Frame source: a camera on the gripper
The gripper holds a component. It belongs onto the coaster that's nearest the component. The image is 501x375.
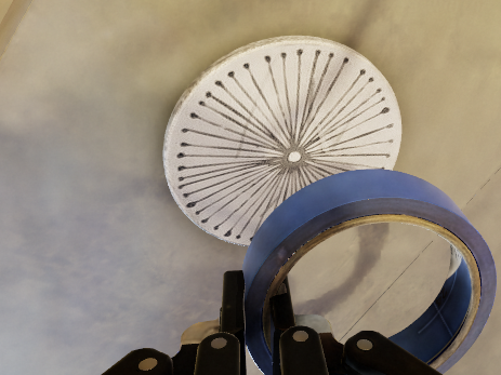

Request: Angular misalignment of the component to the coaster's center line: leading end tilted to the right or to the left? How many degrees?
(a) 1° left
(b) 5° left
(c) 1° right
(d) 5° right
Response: d
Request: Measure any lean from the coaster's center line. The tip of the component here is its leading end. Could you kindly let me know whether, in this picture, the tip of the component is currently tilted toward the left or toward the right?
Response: The tip is tilted toward the right.
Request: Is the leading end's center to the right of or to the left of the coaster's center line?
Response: Right
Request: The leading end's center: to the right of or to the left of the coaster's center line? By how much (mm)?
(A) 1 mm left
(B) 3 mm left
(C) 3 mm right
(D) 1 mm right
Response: C
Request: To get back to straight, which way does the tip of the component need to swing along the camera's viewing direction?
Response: Toward the camera
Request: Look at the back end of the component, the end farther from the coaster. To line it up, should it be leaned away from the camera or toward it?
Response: Away
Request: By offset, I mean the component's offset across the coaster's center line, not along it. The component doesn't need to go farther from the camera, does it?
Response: No, it doesn't.
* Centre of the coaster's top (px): (293,157)
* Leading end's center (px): (361,272)
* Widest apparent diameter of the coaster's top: 245 px
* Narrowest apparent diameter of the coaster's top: 200 px
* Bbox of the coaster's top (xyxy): [165, 41, 402, 248]
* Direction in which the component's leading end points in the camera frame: [-0.24, -0.44, 0.87]
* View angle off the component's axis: 37°
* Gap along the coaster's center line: 49 mm
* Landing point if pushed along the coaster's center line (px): (323,200)
